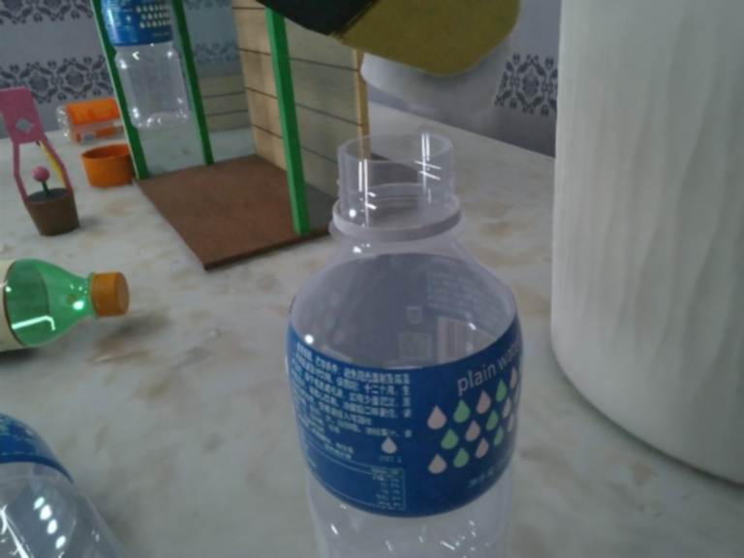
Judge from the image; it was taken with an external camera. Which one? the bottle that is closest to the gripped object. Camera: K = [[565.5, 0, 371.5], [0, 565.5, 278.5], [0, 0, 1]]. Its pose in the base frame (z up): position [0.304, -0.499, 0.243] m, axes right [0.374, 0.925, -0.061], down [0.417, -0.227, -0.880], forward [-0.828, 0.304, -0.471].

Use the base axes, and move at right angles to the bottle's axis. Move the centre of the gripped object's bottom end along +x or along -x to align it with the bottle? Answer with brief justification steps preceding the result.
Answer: Move right ≈ -7.9 mm, along [0.42, 0.91, 0.00]
Move to the far side ≈ -6.6 mm, along [-0.91, 0.42, 0.00]
x: -7.9 × 0.42 + -6.6 × -0.91 = 2.7 mm
Answer: +x

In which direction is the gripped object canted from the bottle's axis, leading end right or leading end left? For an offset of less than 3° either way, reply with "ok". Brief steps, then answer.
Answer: Leading end at (427, 86)
10 mm back along its center line: (439, 40)
If it were straight, that would be at (426, 39)
The difference has a component of 12.4 px right
At about 4.63 px/mm, that's 12.4 / 4.63 = 2.7 mm
Its top leans asin(2.7 / 10) = 16° that way, so its leading end points left
Answer: Left

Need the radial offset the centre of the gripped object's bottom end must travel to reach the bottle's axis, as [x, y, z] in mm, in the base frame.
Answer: [2.6, -10.0, 0.0]

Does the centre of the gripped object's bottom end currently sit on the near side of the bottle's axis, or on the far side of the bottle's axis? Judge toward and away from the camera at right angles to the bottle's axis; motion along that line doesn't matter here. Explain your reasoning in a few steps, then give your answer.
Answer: Leading end at (427, 86), bottle at (394, 145)
Gap along the axis ≈ 11.4 mm
Pushed straight on, it lands at (428, 136)
Its miss has a component of 7.4 px to the far side
Scale that way ≈ 1.12 px/mm
Offset = 7.4 / 1.12 = 6.6 mm
Answer: Far side

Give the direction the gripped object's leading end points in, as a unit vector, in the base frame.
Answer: [-0.20, -0.20, -0.96]

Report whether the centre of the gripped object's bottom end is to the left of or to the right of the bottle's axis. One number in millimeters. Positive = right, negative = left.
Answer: 7.9

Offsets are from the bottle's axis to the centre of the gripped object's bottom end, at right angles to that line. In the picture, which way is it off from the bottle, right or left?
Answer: right

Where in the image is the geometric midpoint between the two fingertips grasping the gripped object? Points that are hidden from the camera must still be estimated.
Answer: (470, 49)

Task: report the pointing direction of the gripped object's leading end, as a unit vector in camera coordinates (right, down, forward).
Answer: [-0.20, 0.80, 0.56]

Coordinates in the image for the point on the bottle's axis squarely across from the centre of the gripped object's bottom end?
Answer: (391, 94)
